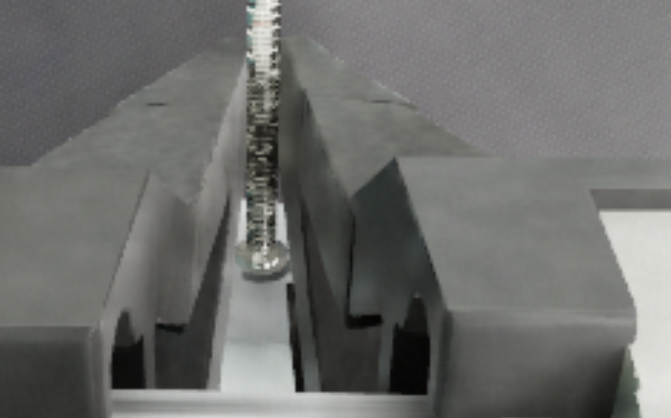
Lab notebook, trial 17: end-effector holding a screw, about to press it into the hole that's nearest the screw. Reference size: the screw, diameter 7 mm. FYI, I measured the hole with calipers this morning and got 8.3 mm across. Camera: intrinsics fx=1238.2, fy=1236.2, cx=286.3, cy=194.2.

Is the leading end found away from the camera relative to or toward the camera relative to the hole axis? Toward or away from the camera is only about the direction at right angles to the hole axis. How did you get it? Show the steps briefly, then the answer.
Leading end at (260, 266), hole at (260, 265)
Gap along the axis ≈ 2.3 mm
Pushed straight in, it lands at (260, 281)
Its miss has a component of 15.7 px toward the camera
Scale that way ≈ 3.98 px/mm
Offset = 15.7 / 3.98 = 3.9 mm
=> Toward
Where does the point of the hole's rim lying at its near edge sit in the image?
(260, 282)
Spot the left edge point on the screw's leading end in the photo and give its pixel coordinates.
(234, 266)
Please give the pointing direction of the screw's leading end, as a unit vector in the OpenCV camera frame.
[-0.02, 0.89, 0.46]
